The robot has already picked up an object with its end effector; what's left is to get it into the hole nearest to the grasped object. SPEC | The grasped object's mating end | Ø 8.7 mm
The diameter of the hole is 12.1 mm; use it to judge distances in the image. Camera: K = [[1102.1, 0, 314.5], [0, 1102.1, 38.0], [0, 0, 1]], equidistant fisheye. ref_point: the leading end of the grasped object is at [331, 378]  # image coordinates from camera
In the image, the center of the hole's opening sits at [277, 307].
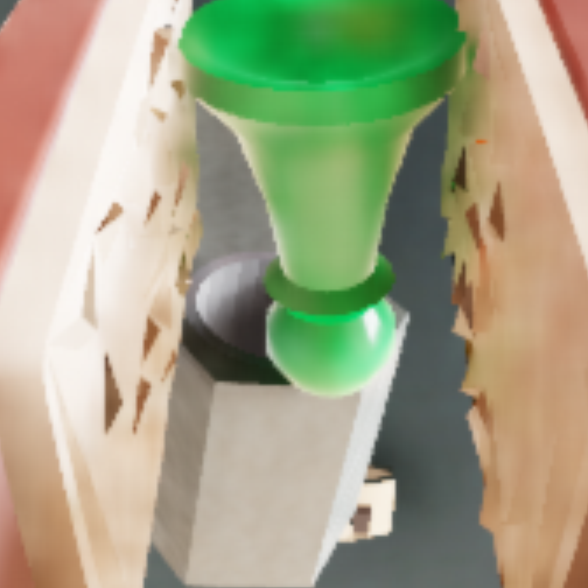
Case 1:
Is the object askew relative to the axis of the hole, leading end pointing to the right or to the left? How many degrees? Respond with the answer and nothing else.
right, 11.0°

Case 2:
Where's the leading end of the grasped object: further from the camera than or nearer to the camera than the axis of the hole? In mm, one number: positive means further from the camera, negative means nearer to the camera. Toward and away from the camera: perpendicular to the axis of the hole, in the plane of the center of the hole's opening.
-7.0

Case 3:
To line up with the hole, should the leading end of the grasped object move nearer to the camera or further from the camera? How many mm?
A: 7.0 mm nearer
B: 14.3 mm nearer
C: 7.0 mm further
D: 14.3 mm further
C

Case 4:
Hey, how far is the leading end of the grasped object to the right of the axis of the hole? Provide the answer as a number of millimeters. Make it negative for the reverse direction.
+4.9
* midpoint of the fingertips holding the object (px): [321, 70]
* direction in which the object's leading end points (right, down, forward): [0.03, 0.92, 0.39]
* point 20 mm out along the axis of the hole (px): [320, 69]
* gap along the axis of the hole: 0.1 mm
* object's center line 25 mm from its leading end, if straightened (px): [403, 57]
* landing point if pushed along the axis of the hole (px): [331, 379]
